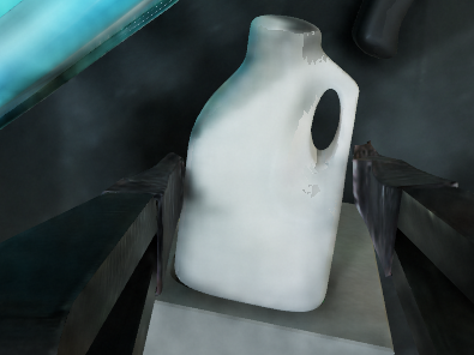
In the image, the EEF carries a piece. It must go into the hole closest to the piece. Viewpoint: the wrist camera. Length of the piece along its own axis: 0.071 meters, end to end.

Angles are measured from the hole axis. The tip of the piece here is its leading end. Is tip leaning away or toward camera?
away

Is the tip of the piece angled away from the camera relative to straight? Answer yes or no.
yes

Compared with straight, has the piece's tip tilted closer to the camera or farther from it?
Farther from the camera.

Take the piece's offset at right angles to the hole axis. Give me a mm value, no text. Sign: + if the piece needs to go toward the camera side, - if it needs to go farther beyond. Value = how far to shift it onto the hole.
-4

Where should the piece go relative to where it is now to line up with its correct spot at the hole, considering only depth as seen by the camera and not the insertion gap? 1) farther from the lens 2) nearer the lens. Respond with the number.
1

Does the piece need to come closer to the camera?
No.
